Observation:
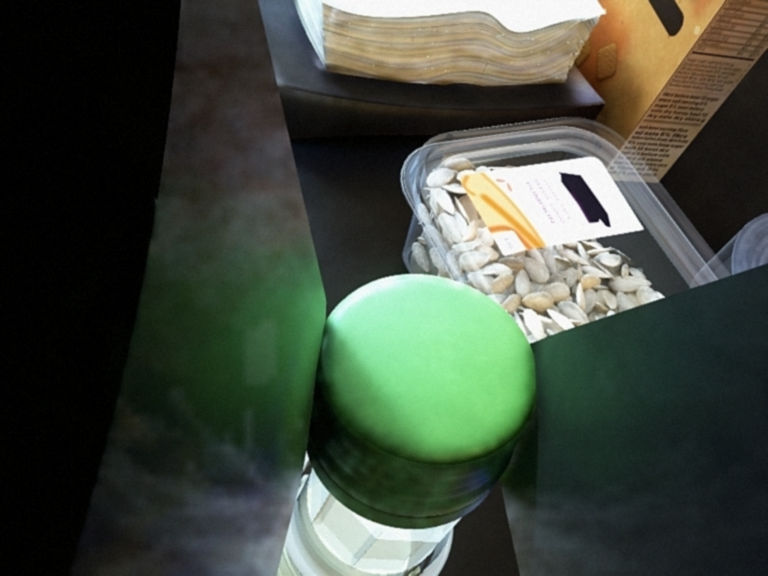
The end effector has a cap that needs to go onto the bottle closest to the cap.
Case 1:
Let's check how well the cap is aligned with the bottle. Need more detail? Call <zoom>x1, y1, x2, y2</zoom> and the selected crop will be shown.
<zoom>280, 226, 630, 576</zoom>
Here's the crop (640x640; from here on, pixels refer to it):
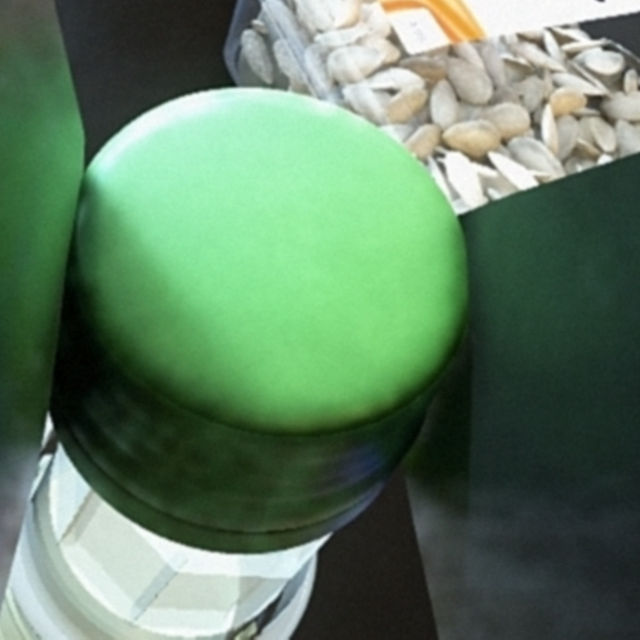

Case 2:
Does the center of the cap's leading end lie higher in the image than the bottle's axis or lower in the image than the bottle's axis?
Higher

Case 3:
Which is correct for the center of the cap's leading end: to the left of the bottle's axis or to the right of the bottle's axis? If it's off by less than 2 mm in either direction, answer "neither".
neither

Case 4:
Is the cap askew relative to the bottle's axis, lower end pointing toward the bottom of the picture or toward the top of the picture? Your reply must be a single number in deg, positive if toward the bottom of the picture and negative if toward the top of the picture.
+2

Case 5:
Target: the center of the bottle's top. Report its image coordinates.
(227, 436)

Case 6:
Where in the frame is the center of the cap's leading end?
(228, 372)

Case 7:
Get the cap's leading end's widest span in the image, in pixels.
374

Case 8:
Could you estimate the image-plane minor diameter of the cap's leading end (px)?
329

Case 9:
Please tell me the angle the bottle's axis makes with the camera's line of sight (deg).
28

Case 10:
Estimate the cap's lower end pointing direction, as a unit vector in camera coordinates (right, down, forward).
[-0.14, 0.61, 0.78]

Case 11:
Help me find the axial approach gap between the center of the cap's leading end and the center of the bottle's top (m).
0.0042

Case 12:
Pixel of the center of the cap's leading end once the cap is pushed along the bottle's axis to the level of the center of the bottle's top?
(211, 397)
